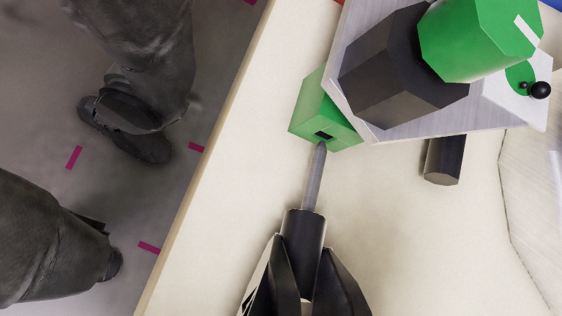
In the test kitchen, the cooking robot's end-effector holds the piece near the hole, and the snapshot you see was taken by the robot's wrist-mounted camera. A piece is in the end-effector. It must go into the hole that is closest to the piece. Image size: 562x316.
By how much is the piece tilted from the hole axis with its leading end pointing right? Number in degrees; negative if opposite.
-4
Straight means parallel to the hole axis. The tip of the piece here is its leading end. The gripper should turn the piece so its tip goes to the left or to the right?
So the tip goes to the right.
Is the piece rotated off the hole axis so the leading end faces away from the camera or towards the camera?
Away
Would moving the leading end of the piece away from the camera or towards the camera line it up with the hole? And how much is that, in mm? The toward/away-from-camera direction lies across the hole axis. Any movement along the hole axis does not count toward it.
0 mm
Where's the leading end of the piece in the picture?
(322, 141)
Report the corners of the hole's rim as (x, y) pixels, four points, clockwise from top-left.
(312, 135), (320, 131), (335, 137), (326, 141)
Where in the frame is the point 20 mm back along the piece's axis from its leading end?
(311, 191)
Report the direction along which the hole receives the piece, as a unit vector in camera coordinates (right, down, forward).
[0.29, -0.90, 0.32]
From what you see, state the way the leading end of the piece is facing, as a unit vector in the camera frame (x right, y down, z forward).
[0.23, -0.90, 0.37]
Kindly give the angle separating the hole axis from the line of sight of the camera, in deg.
67
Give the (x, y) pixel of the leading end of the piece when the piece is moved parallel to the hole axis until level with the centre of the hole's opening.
(324, 136)
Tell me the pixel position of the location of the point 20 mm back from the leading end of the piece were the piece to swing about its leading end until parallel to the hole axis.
(308, 191)
